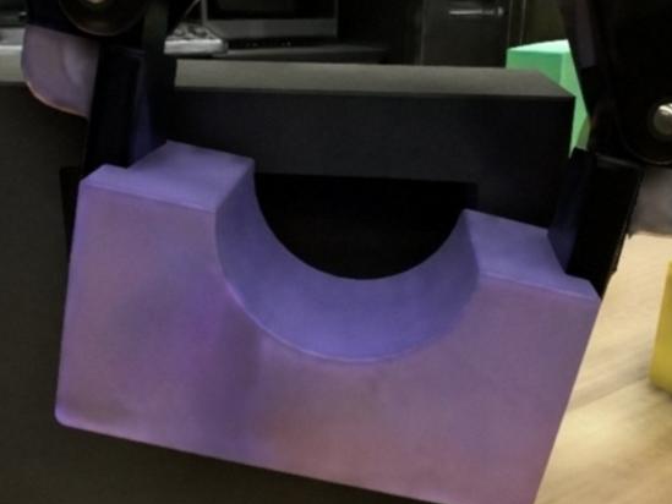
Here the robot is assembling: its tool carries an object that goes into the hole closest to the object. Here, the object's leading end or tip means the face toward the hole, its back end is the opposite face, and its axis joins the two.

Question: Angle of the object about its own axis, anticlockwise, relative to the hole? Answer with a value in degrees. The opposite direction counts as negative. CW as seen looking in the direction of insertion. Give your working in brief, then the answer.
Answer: Across its leading end, its midline runs from (132, 238) to (527, 325)
Matched to the hole, that would run from (131, 275) to (535, 289)
So it's rolled about 11° clockwise
So: -11
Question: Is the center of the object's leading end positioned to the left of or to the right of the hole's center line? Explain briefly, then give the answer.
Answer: Leading end at (331, 282), hole at (268, 277)
Gap along the axis ≈ 2.0 mm
Pushed straight in, it lands at (332, 278)
Its miss has a component of 61.8 px to the right
Scale that way ≈ 5.29 px/mm
Offset = 61.8 / 5.29 = 11.7 mm
So: right
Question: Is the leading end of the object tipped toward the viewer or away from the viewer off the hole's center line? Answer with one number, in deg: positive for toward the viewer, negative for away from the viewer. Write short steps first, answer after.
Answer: Leading end at (331, 282)
30 mm back along its center line: (317, 344)
If it were straight, that would be at (319, 347)
The difference has a component of 2.0 px toward the viewer
At about 5.87 px/mm, that's 2.0 / 5.87 = 0.3 mm
Its back end leans asin(0.3 / 30) = 1° that way, so its leading end points away from the viewer
So: -1
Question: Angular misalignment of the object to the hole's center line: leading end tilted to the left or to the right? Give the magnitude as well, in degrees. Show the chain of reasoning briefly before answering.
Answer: Leading end at (331, 282)
30 mm back along its center line: (317, 344)
If it were straight, that would be at (319, 347)
The difference has a component of 3.3 px to the left
At about 6.43 px/mm, that's 3.3 / 6.43 = 0.5 mm
Its back end leans asin(0.5 / 30) = 1° that way, so its leading end points to the right
So: right, 1 degree
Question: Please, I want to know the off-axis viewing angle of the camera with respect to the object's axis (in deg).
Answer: 19 degrees
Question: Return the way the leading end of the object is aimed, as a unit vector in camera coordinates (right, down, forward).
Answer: [0.04, -0.35, 0.93]
